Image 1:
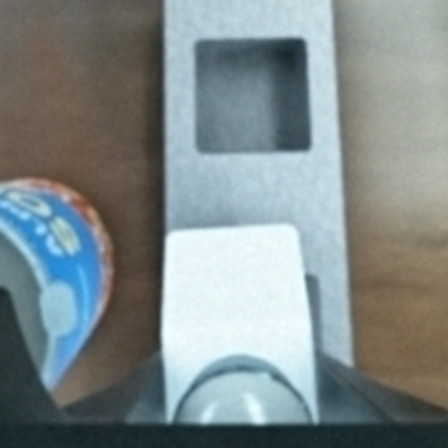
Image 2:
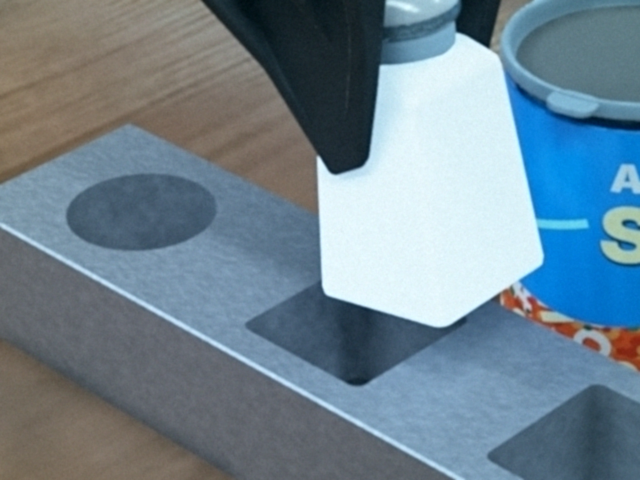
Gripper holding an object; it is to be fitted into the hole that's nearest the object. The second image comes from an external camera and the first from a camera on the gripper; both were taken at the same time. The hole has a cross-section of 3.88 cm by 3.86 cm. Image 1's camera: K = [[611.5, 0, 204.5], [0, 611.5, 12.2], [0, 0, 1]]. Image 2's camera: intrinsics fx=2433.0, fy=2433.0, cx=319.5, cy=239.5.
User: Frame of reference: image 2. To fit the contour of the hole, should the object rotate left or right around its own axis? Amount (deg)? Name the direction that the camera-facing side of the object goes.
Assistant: left, 3°

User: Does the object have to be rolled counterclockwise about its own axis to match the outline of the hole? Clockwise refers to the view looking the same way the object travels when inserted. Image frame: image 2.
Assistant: no

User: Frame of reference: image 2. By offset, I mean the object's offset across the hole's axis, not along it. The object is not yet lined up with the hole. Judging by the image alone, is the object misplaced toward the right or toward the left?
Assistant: Toward the right

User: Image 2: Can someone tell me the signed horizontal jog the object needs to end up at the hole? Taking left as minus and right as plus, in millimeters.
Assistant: -18.3 mm

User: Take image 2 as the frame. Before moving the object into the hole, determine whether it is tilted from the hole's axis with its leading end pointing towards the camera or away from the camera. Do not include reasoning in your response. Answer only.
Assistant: towards

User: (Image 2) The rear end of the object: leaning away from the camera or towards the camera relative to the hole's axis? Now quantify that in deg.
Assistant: away, 6°

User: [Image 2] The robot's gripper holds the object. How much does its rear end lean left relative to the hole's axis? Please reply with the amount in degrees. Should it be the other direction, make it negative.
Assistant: 7

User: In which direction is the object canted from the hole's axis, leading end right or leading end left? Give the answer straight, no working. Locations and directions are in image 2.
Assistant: right

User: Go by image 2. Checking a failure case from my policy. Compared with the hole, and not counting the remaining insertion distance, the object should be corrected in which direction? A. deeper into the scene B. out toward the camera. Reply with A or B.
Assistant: A

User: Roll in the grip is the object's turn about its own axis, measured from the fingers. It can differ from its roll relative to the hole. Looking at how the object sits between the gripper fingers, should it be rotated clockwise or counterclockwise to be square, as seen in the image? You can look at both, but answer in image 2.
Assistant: Clockwise

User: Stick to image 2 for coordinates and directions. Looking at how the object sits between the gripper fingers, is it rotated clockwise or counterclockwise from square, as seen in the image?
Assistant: Counterclockwise
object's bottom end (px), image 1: (235, 291)
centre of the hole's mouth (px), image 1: (259, 340)
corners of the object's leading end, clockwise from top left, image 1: (167, 231), (294, 223), (304, 352), (175, 360)
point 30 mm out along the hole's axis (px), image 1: (266, 378)
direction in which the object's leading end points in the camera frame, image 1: [0.03, 0.04, 1.00]
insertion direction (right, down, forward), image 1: [0.03, 0.19, 0.98]
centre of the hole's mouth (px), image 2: (355, 322)
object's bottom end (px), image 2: (434, 280)
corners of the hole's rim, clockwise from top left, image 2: (239, 325), (354, 260), (472, 319), (357, 389)
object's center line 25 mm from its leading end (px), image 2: (421, 181)
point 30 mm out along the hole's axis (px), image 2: (353, 213)
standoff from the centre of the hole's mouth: 16.1 mm
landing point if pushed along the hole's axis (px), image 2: (434, 338)
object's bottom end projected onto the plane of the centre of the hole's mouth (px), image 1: (234, 278)
